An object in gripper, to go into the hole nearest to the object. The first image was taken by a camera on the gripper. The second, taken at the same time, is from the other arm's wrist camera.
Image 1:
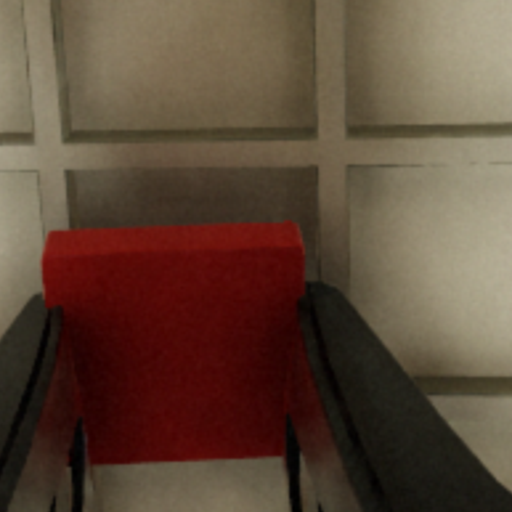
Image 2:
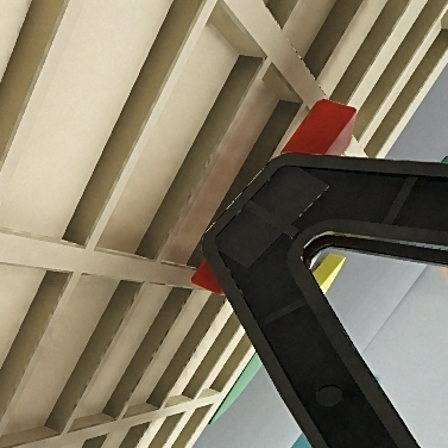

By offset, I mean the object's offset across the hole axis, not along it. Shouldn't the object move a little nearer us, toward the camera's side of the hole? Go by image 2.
No

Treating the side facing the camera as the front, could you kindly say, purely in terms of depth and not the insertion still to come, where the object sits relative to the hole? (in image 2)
In front of it

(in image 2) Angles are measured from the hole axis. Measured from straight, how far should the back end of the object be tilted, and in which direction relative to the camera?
6°, toward the camera

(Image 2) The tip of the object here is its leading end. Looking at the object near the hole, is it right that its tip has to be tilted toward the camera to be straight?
No

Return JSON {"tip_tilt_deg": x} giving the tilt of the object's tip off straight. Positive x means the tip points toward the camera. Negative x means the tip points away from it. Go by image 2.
{"tip_tilt_deg": 6}

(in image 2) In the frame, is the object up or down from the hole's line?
It's down from the line in the frame.

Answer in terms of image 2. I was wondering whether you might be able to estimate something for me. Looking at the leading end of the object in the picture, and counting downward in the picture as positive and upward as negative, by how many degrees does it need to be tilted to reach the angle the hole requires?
+6°

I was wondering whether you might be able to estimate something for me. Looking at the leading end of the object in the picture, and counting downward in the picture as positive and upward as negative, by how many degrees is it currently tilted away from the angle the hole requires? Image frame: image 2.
-6°
